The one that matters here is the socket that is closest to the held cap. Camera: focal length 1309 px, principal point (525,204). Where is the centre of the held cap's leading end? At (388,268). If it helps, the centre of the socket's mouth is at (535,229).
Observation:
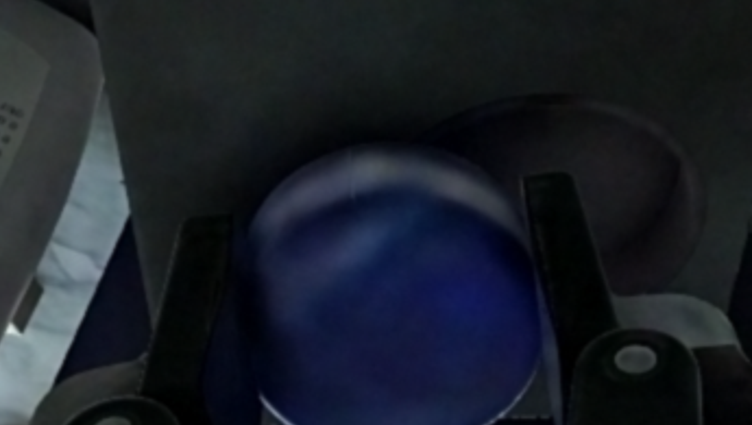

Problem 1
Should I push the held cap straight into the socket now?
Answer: Not yet. Swing the held cap's tail end 11.7° away from the viewer, pivoting on its leading end. Move the held cap 20 mm to the right. Then slide it straight in.
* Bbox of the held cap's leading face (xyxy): [241, 141, 530, 382]
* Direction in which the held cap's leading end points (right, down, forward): [-0.10, -0.53, 0.84]
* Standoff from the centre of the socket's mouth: 7 mm
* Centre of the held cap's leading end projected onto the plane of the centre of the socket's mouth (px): (387,233)
